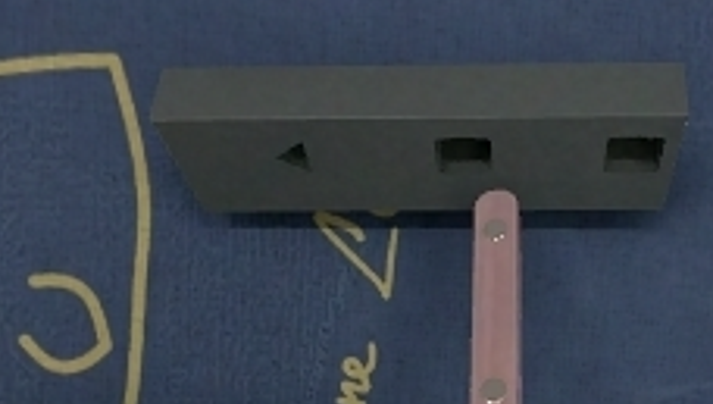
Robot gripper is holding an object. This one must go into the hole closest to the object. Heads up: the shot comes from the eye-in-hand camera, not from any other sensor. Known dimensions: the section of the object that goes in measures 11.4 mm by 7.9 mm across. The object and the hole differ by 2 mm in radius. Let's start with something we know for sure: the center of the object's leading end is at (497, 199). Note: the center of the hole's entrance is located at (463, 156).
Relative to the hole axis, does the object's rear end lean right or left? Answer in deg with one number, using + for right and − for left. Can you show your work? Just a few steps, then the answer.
Leading end at (497, 199)
50 mm back along its center line: (495, 364)
If it were straight, that would be at (493, 360)
The difference has a component of 2.4 px right
At about 4.1 px/mm, that's 2.4 / 4.1 = 0.6 mm
Its rear end leans asin(0.6 / 50) = 1° that way, so its leading end points left
So: 1
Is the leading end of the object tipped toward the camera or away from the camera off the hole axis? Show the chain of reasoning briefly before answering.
If it were straight, the object would be seen about 45° from end-on
It's seen about 47° from end-on
Its rear end leans 47 - 45 = 2° away from the camera, so its leading end points toward the camera
So: Toward
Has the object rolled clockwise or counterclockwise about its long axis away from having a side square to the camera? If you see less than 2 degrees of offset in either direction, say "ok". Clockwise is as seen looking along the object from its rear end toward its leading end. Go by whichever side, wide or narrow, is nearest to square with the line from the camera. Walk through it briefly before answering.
Across its leading end, its midline runs from (482, 200) to (513, 197)
Square to the camera, that would run from (482, 198) to (513, 199)
So it's rolled about 8° counterclockwise
So: Counterclockwise
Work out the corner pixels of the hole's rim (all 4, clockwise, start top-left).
(433, 138), (490, 137), (492, 174), (438, 174)
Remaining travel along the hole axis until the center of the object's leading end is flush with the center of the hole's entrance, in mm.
14.3 mm
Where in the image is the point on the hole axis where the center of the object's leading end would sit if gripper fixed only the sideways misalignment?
(461, 197)
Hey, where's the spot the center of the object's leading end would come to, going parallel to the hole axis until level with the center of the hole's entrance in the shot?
(499, 158)
